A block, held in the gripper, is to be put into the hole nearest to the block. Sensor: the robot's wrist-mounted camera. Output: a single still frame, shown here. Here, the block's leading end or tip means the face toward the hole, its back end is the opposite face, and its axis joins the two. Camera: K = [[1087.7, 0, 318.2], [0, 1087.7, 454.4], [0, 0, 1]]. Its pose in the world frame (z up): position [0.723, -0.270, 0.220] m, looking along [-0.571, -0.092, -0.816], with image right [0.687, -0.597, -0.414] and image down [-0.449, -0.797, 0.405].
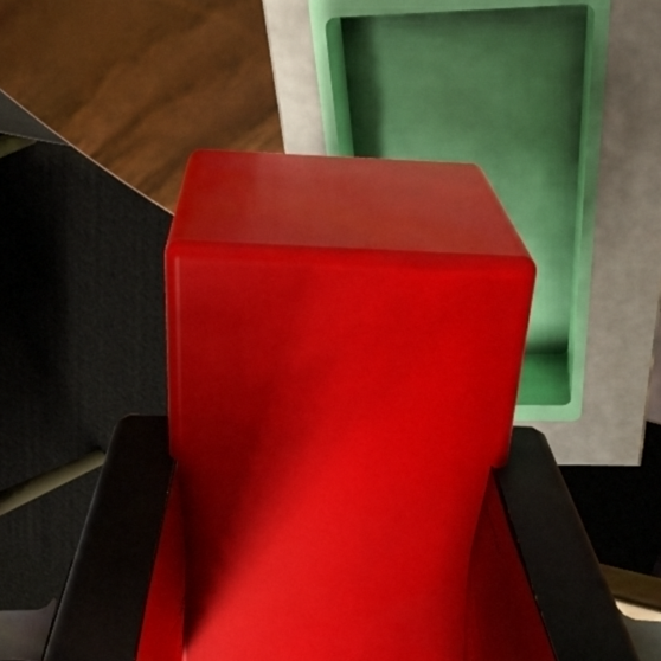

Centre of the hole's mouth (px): [462, 236]
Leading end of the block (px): [322, 416]
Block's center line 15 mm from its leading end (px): [325, 486]
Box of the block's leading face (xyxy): [189, 146, 483, 624]
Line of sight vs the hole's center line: 33°
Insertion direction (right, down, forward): [0.13, -0.70, 0.70]
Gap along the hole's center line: 36.7 mm
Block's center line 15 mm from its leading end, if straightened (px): [304, 513]
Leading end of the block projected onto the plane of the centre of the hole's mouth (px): [355, 235]
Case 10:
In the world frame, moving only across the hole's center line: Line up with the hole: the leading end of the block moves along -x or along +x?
+x
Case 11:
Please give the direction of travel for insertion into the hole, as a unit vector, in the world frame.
[0.00, 0.42, -0.91]
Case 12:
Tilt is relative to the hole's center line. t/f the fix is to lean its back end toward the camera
false
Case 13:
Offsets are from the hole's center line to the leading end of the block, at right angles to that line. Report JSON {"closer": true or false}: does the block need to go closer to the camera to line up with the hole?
{"closer": true}
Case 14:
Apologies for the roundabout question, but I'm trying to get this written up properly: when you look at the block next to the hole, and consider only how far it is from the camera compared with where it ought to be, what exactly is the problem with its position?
It's too far from the camera
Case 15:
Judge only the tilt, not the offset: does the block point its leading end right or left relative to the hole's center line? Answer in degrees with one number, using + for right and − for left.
-8
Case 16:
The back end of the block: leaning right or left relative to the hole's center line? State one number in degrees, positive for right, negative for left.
+8
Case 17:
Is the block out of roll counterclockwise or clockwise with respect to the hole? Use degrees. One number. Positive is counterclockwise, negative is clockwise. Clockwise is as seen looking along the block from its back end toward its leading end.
-9
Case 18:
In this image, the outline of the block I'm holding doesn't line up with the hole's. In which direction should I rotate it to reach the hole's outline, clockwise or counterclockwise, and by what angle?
Counterclockwise, 9°.
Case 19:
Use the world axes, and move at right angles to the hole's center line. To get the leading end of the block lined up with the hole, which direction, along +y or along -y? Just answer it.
-y
